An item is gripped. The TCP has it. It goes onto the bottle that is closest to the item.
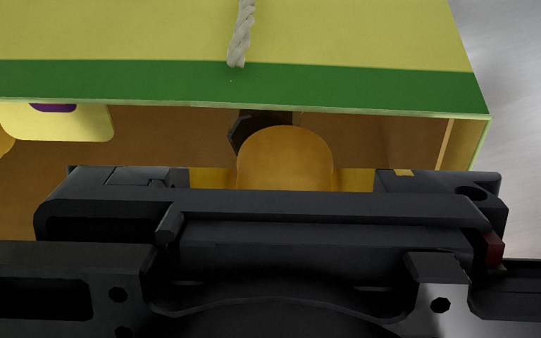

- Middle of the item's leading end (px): (284,162)
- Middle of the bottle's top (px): (263,140)
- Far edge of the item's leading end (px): (281,195)
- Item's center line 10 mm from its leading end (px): (284,182)
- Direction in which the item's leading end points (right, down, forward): [0.04, -0.69, 0.73]
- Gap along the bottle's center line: 16.9 mm
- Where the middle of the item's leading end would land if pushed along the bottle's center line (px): (286,132)
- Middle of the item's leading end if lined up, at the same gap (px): (259,170)
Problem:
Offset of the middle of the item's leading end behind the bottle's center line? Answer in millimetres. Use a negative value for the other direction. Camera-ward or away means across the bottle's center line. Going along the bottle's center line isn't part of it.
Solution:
-5.2
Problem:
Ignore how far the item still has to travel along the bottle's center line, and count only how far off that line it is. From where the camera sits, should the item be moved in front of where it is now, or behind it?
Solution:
behind
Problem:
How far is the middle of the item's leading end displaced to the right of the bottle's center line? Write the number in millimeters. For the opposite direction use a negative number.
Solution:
8.6
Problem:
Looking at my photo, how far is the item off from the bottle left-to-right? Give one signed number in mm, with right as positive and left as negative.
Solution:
+8.6 mm
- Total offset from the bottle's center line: 10.1 mm
